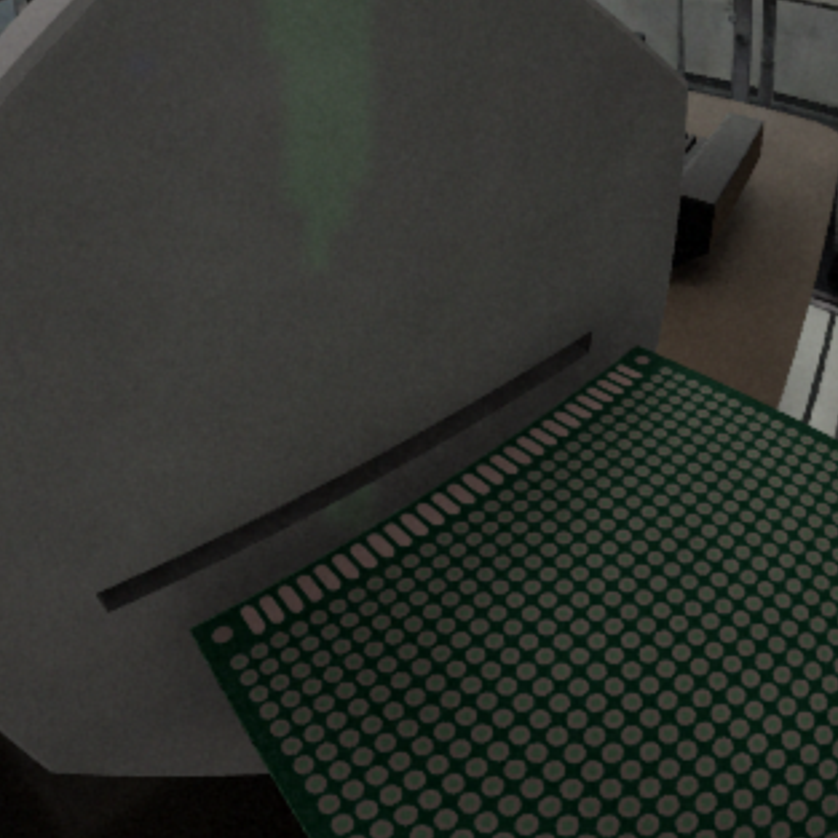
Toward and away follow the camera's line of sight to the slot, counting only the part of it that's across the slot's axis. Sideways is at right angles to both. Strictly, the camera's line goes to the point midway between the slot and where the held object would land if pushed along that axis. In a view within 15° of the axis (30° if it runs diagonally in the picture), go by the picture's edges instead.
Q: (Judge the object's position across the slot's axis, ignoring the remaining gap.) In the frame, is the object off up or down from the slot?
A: up

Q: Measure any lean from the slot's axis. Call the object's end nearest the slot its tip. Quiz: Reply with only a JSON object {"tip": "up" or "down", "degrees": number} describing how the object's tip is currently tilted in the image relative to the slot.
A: {"tip": "down", "degrees": 5}

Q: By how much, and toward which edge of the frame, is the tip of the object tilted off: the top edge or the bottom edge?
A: 5° toward the bottom edge

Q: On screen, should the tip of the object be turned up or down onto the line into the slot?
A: up

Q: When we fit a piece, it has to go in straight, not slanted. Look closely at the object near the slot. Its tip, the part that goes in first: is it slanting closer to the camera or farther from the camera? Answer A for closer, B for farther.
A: B

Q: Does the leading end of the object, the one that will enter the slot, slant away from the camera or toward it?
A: away

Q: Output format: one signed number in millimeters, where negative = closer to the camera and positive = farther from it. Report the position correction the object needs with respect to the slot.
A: -5

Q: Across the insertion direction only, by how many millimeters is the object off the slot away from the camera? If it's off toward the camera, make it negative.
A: +5 mm

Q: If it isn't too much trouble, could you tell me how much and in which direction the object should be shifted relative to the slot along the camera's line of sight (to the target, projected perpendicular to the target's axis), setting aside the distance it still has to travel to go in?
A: 5 mm toward the camera
